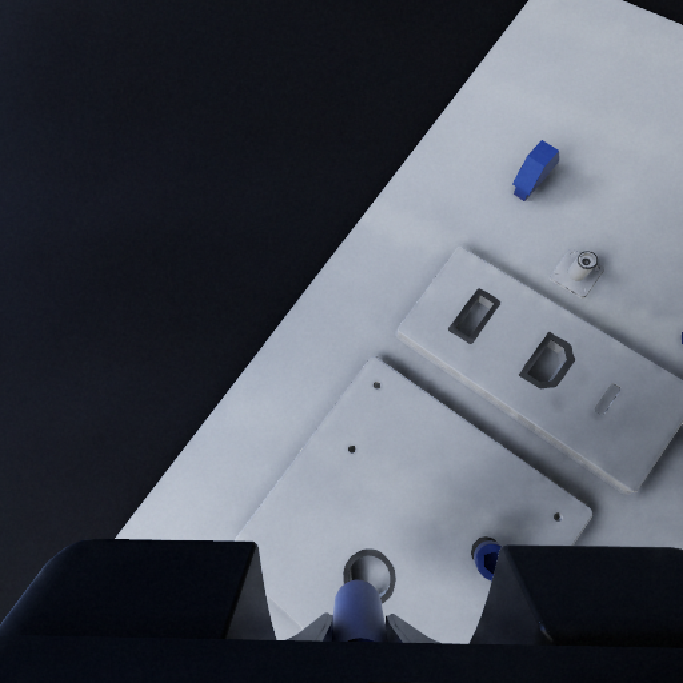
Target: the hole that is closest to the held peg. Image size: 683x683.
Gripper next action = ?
Tilt the held peg's back end 8° left and 4° toward the top of the picture, pivoting on its leading end. Move the held peg 1 mm toward the top of the picture. Then guide it straight in.
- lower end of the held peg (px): [357, 604]
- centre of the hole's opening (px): [369, 577]
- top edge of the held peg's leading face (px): [357, 579]
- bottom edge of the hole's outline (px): [369, 600]
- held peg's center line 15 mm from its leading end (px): [358, 621]
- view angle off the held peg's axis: 18°
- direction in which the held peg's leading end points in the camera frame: [0.02, 0.17, 0.99]
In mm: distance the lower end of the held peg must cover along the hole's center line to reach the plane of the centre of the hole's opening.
Hard to tell from nearly end-on: probably 29 to 52 mm. A side view would help.
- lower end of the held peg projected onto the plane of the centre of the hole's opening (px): [369, 579]
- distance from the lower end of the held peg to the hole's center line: 1 mm
